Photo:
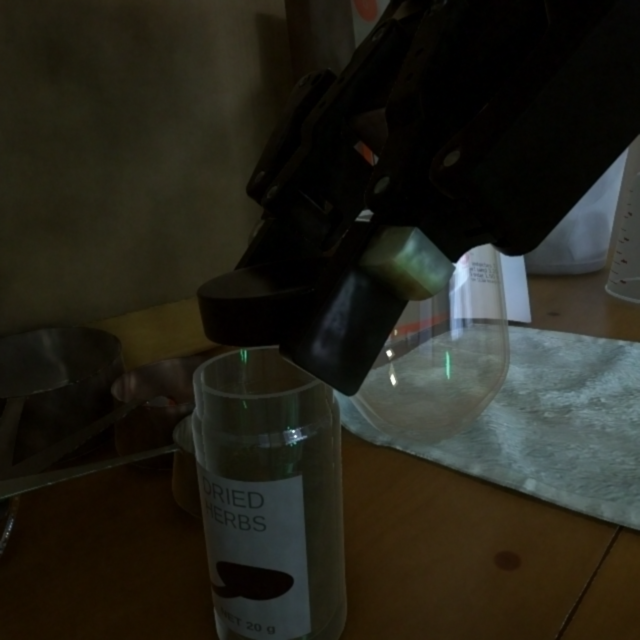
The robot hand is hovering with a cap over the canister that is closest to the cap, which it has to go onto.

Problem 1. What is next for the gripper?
Tilt the cap's tail end 6° to the right, pivoting on its leading end. Shift the cap 7 mm to the left and 2 mm nearer to the camera. Then push it straight on.
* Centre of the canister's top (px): (263, 369)
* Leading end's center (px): (285, 317)
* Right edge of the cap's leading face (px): (364, 303)
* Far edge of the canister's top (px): (263, 346)
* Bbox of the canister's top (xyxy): [192, 345, 333, 398]
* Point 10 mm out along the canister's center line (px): (260, 334)
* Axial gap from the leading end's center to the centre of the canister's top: 14 mm
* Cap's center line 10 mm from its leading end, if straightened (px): (283, 282)
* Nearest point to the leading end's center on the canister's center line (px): (259, 321)
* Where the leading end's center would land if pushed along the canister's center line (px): (288, 365)
